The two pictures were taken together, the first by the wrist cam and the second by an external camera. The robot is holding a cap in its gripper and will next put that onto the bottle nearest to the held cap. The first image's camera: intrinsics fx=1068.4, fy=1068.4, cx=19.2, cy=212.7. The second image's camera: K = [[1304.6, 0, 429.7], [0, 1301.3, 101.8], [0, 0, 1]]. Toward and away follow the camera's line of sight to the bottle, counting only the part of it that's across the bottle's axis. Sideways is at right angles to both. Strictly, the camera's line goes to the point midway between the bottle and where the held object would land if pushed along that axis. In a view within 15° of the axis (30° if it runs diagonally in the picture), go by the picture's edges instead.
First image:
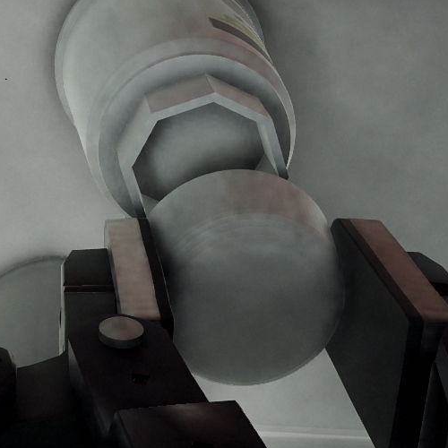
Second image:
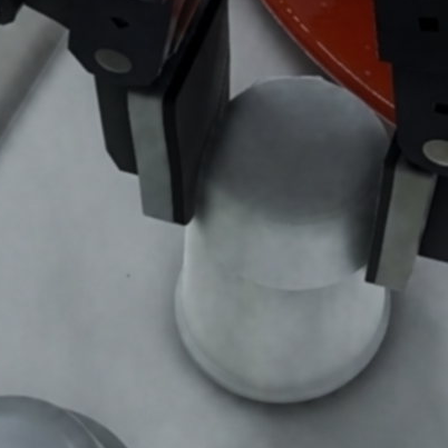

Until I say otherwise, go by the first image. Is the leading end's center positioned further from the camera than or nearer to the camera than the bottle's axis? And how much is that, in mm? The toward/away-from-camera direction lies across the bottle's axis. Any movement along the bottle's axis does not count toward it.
further, 14.4 mm

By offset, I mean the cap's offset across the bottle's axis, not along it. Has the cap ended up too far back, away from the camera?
Yes

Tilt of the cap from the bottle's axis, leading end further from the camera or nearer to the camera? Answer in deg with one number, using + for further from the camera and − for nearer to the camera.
0

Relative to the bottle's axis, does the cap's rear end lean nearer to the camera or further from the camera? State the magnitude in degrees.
0°
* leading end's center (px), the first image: (232, 264)
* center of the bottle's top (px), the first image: (204, 173)
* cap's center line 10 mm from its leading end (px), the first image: (243, 292)
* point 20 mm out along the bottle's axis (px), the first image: (225, 224)
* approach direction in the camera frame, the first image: [0.01, -0.39, 0.92]
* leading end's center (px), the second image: (295, 198)
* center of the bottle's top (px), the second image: (293, 136)
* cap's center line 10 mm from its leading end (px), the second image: (297, 166)
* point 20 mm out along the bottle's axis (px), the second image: (296, 68)
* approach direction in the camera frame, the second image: [-0.12, 0.55, 0.83]
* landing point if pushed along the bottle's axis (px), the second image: (294, 211)
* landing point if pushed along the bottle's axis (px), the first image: (227, 252)
